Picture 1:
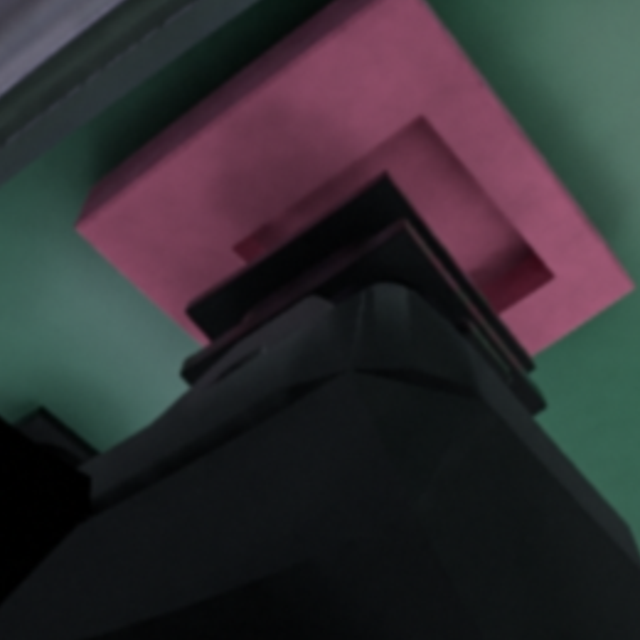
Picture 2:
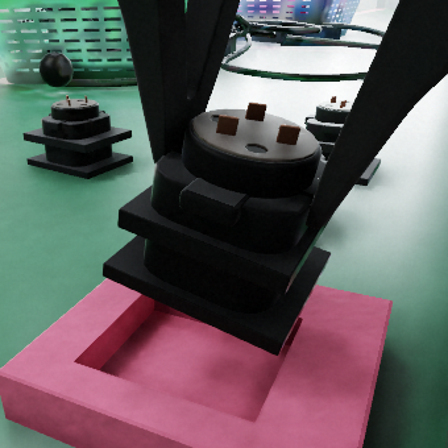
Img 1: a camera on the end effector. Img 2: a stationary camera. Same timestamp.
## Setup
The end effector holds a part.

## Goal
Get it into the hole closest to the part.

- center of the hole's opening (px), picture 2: (194, 339)
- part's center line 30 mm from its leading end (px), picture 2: (248, 157)
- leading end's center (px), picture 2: (220, 269)
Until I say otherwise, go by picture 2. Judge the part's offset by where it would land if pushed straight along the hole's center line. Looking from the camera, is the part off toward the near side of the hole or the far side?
Far side
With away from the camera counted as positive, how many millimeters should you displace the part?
-6.0 mm
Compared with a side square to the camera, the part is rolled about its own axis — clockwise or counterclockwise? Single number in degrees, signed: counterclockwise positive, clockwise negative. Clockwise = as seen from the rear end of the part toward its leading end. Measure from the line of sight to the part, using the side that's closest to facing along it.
-15.6
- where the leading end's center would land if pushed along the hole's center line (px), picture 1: (355, 276)
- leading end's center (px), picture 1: (363, 335)
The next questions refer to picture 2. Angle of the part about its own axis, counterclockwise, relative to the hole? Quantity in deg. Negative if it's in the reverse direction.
-2.0
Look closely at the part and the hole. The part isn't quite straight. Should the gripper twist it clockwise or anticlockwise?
anticlockwise
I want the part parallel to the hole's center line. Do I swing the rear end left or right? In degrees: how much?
left, 8.6°
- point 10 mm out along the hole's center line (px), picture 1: (406, 298)
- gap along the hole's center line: 17.4 mm
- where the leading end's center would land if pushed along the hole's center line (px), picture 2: (217, 327)
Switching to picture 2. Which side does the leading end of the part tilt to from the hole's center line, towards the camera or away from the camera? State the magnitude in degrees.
away, 7.5°
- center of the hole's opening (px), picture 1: (399, 265)
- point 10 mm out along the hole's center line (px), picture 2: (195, 306)
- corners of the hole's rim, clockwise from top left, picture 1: (230, 247), (421, 113), (556, 276), (382, 387)
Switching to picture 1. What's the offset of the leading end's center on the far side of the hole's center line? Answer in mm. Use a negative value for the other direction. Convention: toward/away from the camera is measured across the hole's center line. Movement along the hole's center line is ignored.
0.7
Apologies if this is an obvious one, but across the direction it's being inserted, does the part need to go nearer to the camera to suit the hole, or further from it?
nearer
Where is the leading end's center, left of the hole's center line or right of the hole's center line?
left
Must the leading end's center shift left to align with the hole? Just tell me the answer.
no
